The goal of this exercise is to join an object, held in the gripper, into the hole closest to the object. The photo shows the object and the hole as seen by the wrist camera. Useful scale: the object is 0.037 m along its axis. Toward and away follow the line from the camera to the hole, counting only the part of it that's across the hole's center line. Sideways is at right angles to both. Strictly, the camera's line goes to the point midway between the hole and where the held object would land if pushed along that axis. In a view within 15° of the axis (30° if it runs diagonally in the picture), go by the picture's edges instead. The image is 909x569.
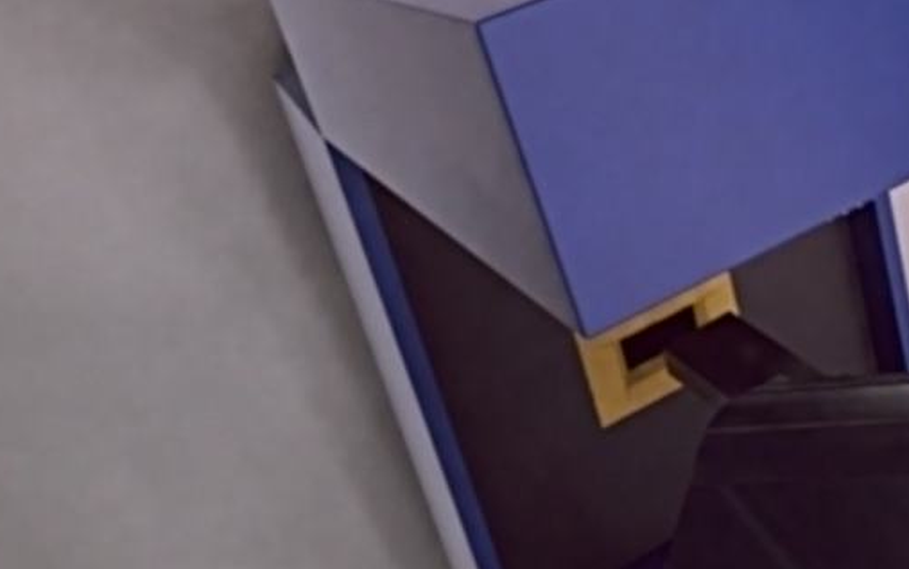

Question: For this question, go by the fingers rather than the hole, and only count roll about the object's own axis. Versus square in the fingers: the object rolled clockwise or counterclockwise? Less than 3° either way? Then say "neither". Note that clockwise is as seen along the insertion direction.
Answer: neither
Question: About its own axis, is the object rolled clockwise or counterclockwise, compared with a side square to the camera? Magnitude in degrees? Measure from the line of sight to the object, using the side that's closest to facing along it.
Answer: clockwise, 35°
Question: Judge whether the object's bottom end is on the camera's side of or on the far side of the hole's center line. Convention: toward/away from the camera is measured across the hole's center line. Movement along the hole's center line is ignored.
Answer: camera's side
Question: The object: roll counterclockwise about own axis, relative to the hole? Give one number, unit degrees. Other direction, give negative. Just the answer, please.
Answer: -1
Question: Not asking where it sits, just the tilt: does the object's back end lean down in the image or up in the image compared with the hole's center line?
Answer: up
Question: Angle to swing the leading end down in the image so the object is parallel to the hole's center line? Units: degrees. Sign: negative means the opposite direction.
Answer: -5
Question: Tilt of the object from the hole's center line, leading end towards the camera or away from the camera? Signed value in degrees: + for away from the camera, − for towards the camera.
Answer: -2
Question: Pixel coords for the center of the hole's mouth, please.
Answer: (664, 341)
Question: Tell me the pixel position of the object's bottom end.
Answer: (698, 341)
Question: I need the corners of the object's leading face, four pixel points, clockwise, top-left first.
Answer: (661, 347), (729, 309), (735, 336), (667, 374)
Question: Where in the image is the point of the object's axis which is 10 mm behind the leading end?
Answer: (739, 369)
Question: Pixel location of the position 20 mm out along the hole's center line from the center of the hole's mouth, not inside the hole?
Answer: (727, 401)
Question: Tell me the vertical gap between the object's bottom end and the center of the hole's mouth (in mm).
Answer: 18.2 mm
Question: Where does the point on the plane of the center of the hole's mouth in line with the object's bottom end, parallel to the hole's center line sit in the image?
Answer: (642, 290)
